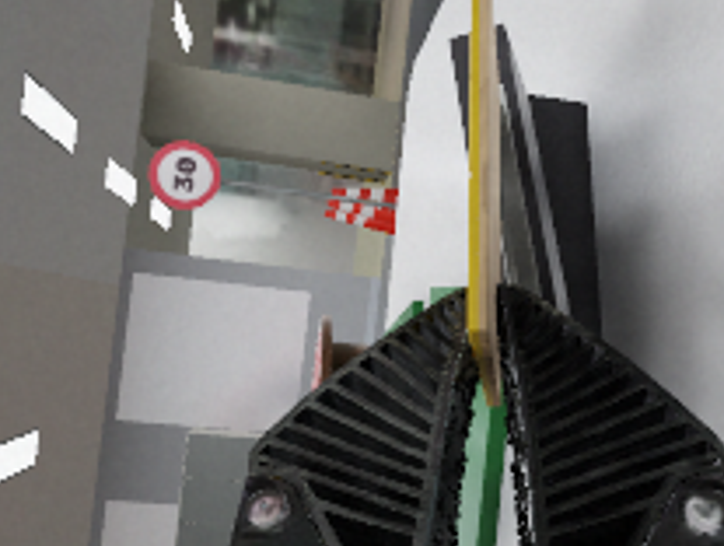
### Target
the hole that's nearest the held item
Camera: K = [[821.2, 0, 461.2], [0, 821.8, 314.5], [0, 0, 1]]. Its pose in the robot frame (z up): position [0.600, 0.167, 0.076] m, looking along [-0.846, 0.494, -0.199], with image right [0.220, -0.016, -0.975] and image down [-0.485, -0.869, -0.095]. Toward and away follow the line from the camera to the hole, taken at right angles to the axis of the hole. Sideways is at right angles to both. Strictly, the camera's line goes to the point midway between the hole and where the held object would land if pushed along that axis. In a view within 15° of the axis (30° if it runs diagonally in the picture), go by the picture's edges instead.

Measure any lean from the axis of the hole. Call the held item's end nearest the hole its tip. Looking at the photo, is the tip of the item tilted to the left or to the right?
To the left.
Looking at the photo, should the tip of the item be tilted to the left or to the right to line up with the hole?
To the right.
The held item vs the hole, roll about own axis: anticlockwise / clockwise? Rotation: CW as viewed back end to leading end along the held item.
Clockwise
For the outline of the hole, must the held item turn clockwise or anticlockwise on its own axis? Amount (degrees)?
9° anticlockwise
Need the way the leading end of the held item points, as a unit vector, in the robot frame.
[-0.94, 0.18, -0.30]
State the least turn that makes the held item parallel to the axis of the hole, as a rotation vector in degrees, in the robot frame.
[-2, -10, 0]
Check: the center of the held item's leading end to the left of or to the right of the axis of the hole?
Left
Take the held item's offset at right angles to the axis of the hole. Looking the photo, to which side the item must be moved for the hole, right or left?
Right
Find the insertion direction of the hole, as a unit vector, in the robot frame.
[-0.87, 0.16, -0.47]
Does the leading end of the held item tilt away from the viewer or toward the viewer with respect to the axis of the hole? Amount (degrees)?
5° away
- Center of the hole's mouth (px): (516, 246)
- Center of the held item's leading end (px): (493, 244)
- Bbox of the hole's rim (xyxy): [480, 102, 559, 413]
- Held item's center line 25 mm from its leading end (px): (487, 189)
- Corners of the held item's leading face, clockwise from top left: (487, 101), (500, 100), (501, 407), (486, 407)
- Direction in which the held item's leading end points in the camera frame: [0.08, 0.33, 0.94]
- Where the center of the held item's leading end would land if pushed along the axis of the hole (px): (498, 251)
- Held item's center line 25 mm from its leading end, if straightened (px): (464, 190)
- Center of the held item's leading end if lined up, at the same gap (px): (512, 238)
